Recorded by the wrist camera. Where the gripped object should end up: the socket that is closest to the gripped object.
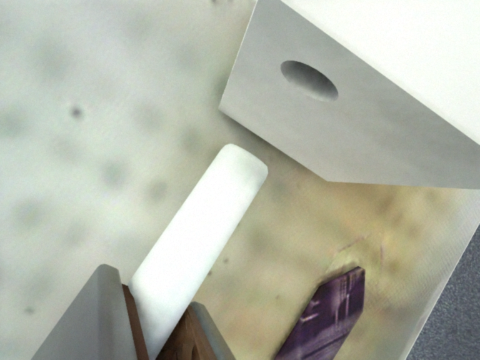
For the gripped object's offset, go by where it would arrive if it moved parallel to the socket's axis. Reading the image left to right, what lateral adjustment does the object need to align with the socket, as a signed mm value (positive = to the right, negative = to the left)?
+2.2 mm
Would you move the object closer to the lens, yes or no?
Yes
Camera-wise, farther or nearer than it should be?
Farther
